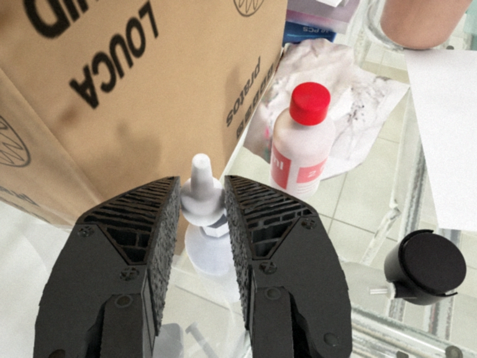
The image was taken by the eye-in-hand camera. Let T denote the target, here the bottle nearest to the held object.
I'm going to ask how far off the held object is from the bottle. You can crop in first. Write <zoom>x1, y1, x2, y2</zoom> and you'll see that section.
<zoom>130, 130, 260, 260</zoom>
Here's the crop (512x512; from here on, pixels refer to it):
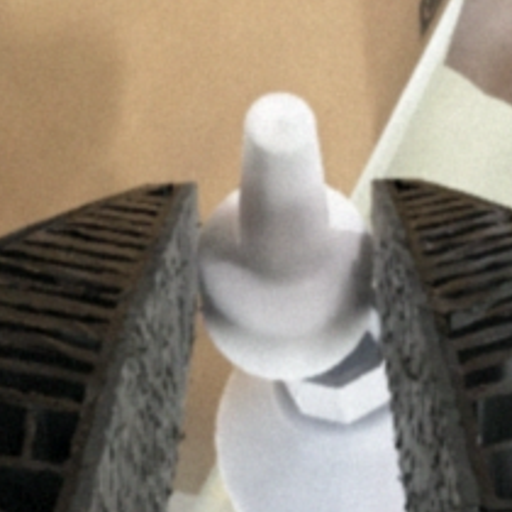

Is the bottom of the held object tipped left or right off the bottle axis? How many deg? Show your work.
Bottom at (287, 302)
30 mm back along its center line: (282, 182)
If it were straight, that would be at (249, 166)
The difference has a component of 28.3 px right
At about 10.57 px/mm, that's 28.3 / 10.57 = 2.7 mm
Its back end leans asin(2.7 / 30) = 5° that way, so its bottom points left
Final answer: 5° left

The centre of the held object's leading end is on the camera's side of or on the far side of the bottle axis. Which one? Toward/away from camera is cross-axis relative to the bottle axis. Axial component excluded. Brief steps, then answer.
Bottom at (287, 302), bottle at (332, 330)
Gap along the axis ≈ 4.8 mm
Pushed straight on, it lands at (292, 319)
Its miss has a component of 20.1 px away from the camera
Scale that way ≈ 7.75 px/mm
Offset = 20.1 / 7.75 = 2.6 mm
Final answer: Far side

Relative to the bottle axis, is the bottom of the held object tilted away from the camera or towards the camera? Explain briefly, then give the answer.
If it were straight, the held object would be seen about 27° from end-on
It's seen about 22° from end-on
Its back end leans 27 - 22 = 5° towards the camera, so its bottom points away from the camera
Final answer: Away

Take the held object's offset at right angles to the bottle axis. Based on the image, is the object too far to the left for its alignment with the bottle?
Yes

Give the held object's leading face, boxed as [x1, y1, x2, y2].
[202, 225, 372, 383]

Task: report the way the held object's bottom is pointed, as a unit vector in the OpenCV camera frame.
[-0.07, 0.45, 0.89]

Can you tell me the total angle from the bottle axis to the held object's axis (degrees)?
7
